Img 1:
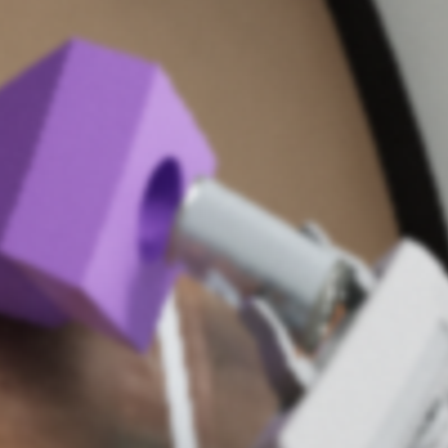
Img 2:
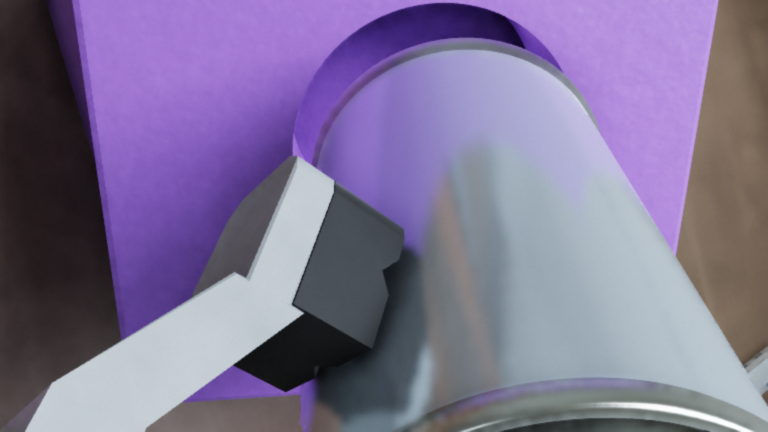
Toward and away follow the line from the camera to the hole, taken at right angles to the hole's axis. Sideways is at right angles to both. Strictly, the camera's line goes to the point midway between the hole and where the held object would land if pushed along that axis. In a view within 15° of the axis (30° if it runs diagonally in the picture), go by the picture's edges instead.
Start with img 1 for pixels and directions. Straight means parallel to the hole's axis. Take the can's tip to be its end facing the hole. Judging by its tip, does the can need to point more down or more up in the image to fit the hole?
down
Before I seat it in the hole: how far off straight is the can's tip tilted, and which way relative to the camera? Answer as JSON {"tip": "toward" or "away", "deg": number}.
{"tip": "toward", "deg": 5.2}
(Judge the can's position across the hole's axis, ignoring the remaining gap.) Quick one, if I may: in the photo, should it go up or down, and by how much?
Down, 1 mm
